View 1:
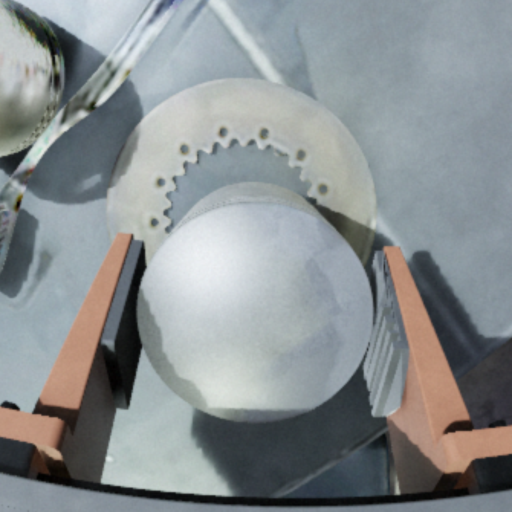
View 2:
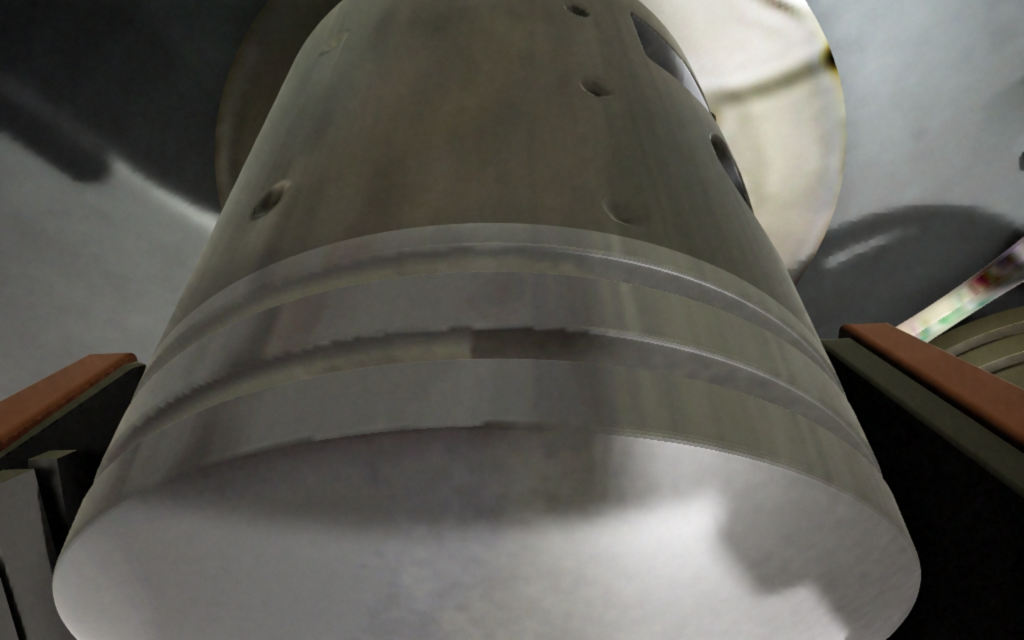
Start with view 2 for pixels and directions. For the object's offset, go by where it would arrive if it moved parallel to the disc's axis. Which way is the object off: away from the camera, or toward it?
toward
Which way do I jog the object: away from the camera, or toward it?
away
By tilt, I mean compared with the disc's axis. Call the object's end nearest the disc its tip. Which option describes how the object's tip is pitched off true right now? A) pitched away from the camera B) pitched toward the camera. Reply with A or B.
B
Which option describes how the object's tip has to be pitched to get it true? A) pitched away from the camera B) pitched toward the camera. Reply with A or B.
A
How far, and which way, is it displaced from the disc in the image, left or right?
5 mm left
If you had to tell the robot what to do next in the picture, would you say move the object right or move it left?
I'd say move it right.
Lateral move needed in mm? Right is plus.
5 mm
